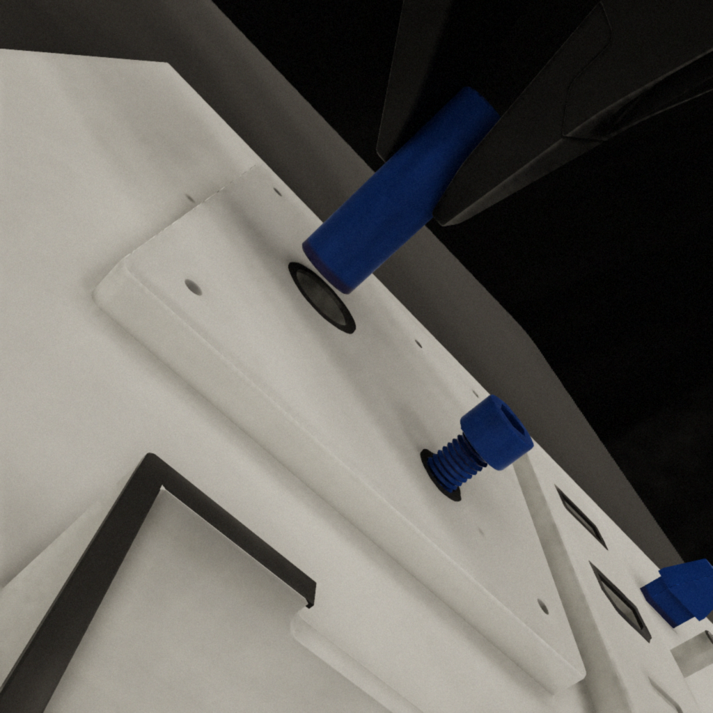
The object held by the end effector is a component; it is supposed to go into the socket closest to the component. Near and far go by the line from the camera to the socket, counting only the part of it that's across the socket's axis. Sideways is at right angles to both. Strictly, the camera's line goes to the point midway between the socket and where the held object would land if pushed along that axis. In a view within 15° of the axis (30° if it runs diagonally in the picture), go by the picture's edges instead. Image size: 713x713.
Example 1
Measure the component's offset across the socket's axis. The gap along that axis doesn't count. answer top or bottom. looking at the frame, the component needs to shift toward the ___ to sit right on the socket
bottom
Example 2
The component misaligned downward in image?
No
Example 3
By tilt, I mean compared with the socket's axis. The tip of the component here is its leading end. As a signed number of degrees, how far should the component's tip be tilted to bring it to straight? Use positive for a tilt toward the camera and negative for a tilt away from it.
-5°
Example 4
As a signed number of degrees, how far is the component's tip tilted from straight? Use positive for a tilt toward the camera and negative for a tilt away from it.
+5°
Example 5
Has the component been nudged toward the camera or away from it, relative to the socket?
Away from it
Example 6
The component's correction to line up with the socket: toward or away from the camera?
Toward
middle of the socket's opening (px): (322, 297)
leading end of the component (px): (324, 270)
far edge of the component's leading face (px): (328, 266)
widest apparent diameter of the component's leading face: 69 px
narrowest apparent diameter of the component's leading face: 11 px
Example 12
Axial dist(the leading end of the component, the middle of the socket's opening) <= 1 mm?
no
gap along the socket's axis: 4 mm
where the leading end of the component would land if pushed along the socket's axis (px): (312, 281)
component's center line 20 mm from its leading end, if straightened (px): (387, 211)
